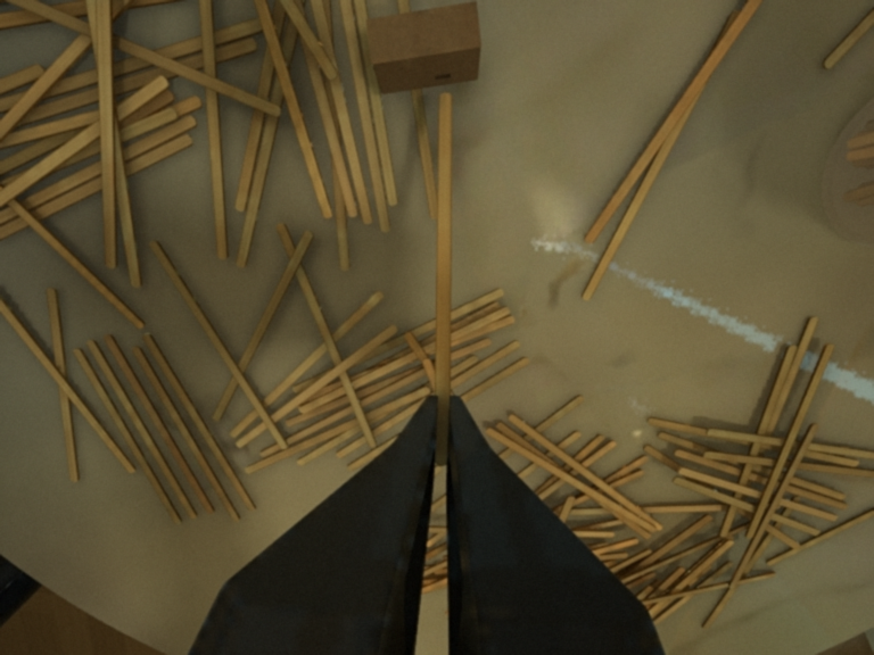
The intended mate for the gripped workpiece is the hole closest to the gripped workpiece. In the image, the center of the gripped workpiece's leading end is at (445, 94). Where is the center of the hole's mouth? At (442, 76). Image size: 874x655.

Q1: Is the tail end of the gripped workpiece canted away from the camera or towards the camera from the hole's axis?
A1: towards
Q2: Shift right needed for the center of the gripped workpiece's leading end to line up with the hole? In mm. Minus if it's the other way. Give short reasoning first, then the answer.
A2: Leading end at (445, 94), hole at (442, 76)
Gap along the axis ≈ 7.1 mm
Pushed straight in, it lands at (443, 74)
Its miss has a component of 0.6 px right
Scale that way ≈ 2.67 px/mm
Offset = 0.6 / 2.67 = 0.2 mm
So: -0.2
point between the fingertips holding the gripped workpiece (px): (443, 411)
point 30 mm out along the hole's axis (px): (452, 156)
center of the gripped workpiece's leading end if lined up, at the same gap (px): (445, 95)
